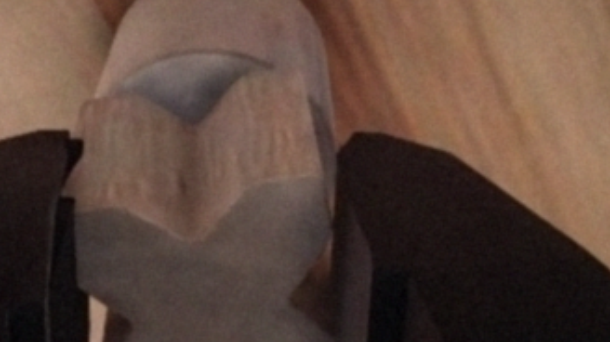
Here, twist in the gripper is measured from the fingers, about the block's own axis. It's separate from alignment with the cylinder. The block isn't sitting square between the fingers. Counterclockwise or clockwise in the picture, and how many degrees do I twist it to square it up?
Clockwise, 10.7°

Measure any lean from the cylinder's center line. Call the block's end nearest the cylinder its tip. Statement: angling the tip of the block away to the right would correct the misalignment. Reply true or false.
true
